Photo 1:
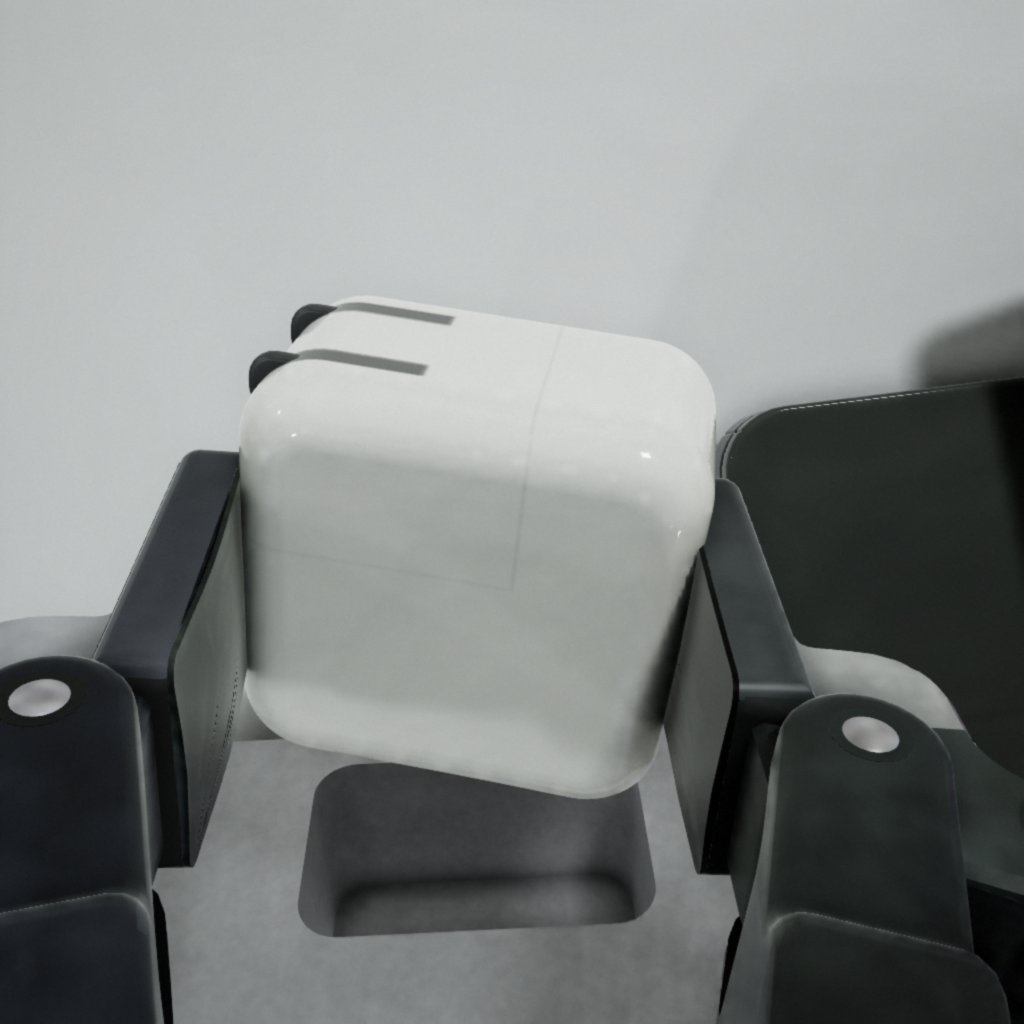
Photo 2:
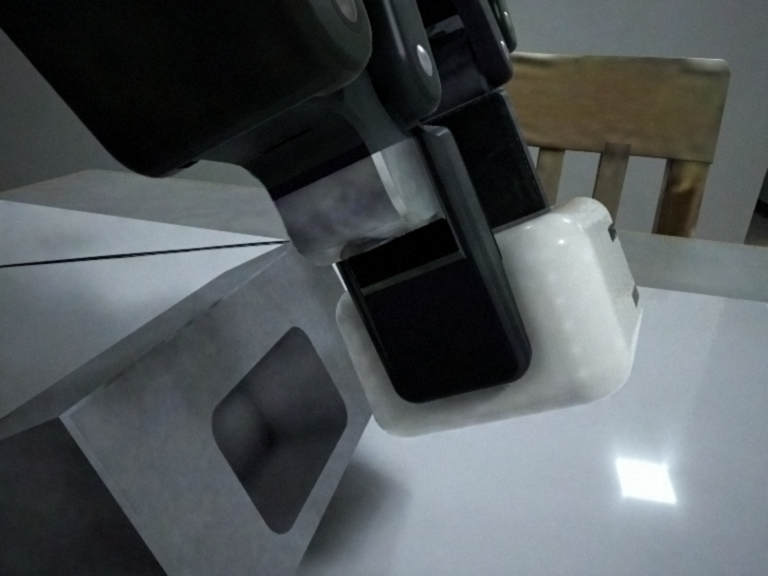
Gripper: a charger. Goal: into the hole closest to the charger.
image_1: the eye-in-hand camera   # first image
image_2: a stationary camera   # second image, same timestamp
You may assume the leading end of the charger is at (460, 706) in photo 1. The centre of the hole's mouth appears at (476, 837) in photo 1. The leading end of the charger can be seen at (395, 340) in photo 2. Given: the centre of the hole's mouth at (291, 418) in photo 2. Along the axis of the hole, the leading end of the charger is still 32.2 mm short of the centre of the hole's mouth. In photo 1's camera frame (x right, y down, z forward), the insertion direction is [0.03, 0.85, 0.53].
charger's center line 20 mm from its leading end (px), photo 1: (475, 567)
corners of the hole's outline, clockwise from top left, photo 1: (318, 766), (632, 751), (662, 921), (292, 939)
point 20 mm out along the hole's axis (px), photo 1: (469, 730)
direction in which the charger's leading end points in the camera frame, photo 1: [-0.10, 0.85, 0.52]
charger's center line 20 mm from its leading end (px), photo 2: (483, 314)
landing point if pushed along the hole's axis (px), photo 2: (272, 384)
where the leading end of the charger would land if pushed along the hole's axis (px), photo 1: (474, 890)
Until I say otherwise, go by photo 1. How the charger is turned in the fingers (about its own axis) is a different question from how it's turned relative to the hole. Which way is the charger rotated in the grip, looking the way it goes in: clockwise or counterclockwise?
clockwise
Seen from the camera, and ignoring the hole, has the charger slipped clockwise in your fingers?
Yes
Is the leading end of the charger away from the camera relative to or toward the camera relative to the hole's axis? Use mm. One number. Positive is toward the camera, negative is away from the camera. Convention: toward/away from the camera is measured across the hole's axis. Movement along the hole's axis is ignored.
9.1
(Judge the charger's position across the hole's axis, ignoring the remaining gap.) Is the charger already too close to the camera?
Yes
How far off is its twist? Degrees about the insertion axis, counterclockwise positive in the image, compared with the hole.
-11
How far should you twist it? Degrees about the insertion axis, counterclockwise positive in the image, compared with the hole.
+11
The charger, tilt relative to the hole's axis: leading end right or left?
left
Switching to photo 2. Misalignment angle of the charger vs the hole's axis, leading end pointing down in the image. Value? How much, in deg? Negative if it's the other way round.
-3
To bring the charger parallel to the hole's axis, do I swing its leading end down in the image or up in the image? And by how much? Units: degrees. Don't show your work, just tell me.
3° down
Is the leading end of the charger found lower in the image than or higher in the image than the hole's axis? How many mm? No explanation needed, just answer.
8.6 mm higher
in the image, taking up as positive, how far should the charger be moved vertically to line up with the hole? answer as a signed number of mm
-8.6 mm
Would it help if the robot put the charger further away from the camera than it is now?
Yes
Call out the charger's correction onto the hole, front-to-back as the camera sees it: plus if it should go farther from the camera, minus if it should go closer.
+3.0 mm
